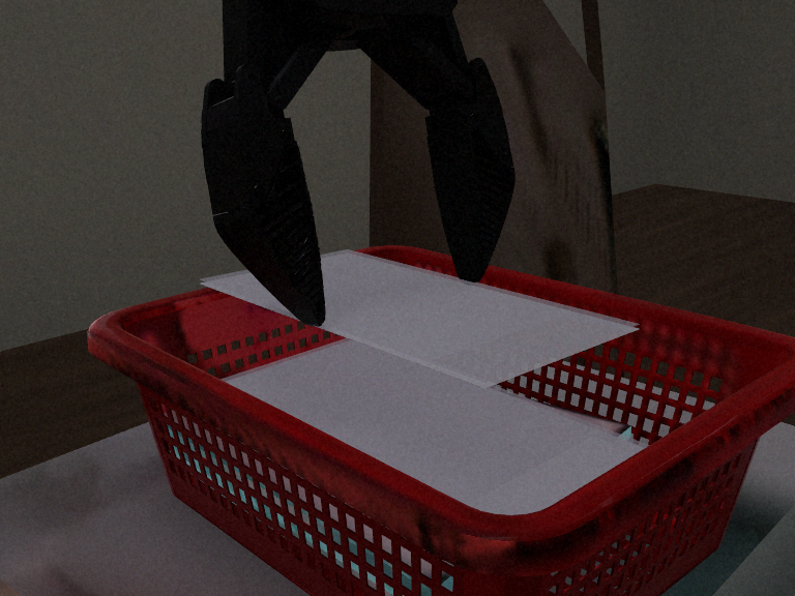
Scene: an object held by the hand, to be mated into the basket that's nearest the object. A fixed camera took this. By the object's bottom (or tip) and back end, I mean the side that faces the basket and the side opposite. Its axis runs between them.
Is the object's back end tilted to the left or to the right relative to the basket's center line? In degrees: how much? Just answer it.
0°
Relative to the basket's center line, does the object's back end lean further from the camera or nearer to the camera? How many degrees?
Further, 2°
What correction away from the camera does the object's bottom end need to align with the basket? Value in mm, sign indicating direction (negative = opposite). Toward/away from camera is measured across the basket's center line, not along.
-27
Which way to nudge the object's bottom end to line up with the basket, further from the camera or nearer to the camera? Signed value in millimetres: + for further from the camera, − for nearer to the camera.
-27
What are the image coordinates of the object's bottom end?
(399, 304)
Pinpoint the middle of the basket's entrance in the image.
(428, 336)
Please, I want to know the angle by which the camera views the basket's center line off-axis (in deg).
70°
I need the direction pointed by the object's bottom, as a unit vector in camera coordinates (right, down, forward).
[0.00, 0.96, 0.28]
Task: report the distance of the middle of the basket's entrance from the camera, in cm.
34.7 cm
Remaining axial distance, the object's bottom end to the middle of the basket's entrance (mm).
4 mm
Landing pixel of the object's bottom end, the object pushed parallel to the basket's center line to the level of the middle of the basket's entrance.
(399, 314)
